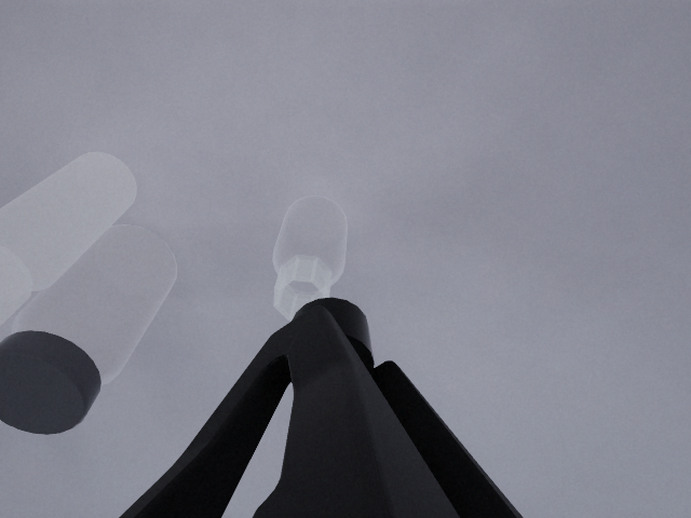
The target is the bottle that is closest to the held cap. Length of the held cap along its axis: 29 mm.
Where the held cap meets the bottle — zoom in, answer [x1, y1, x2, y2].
[250, 230, 430, 410]
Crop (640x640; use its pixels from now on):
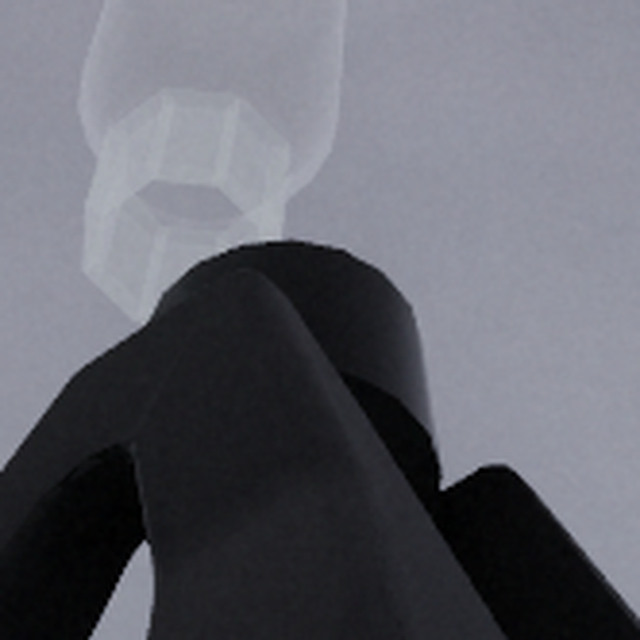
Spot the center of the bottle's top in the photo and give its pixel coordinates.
(179, 248)
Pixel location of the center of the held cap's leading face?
(282, 356)
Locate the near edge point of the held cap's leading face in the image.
(301, 237)
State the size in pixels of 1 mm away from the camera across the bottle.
12.2
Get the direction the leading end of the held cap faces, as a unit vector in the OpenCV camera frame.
[-0.04, -0.47, 0.88]
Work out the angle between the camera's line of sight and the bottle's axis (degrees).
34°
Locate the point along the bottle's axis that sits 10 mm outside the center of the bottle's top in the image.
(162, 336)
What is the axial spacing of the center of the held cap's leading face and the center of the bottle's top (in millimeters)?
6.8 mm
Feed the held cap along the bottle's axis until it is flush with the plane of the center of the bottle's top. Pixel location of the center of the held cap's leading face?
(288, 295)
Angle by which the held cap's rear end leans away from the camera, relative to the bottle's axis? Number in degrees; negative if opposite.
-2
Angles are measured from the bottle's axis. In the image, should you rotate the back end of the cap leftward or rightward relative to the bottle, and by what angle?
Leftward, 4°
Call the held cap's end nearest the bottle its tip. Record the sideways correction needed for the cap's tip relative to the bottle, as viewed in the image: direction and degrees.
Right, 4°
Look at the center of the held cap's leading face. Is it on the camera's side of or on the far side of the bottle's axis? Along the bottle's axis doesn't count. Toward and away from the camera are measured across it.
far side
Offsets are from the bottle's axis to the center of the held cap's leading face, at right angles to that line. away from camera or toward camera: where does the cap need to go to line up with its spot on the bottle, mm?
toward camera, 2.6 mm
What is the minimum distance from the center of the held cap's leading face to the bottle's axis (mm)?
8.2 mm
